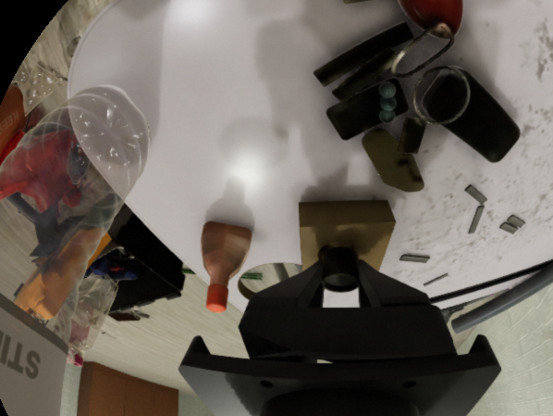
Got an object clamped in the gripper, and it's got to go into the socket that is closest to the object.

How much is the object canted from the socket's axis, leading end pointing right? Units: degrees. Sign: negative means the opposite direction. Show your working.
Leading end at [340, 257]
10 mm back along its center line: [340, 270]
If it were straight, that would be at [342, 270]
The difference has a component of 2.1 px left
At about 1.61 px/mm, that's 2.1 / 1.61 = 1.3 mm
Its rear end leans asin(1.3 / 10) = 7° that way, so its leading end points right
So: 7
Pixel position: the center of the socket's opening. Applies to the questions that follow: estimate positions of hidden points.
[337, 254]
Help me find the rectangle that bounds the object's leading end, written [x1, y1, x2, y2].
[322, 246, 359, 267]
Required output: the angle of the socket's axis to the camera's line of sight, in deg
54
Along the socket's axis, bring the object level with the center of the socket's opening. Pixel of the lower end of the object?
[340, 254]
